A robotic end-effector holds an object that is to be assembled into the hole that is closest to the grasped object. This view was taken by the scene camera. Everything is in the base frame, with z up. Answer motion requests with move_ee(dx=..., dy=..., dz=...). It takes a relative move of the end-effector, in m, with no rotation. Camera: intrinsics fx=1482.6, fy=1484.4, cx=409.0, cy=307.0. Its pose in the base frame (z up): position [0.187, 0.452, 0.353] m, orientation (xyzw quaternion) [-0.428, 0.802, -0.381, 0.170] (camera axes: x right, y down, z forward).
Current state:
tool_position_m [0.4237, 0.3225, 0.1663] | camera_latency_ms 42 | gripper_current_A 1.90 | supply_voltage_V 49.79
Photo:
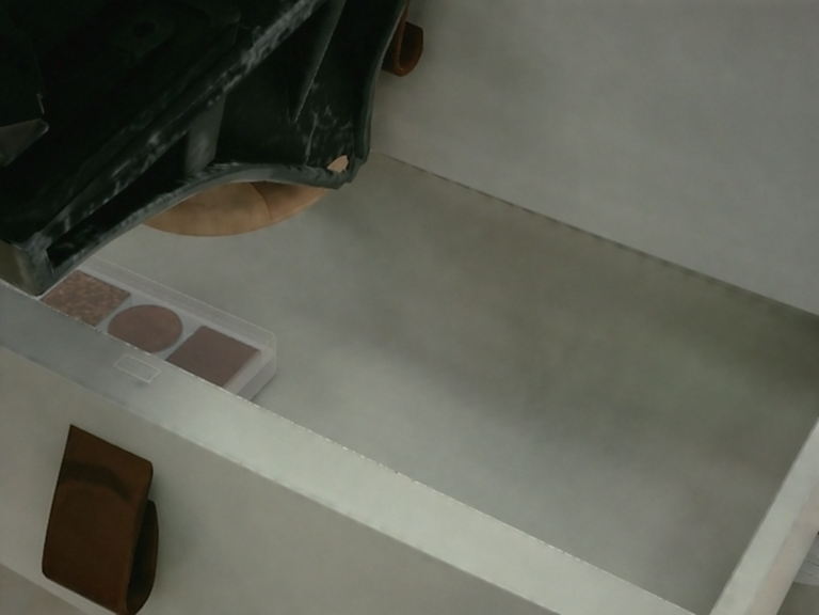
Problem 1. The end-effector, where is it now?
[0.4237, 0.3225, 0.1663]
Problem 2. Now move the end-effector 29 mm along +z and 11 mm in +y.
move_ee(dx=0.0000, dy=0.0110, dz=0.0290)
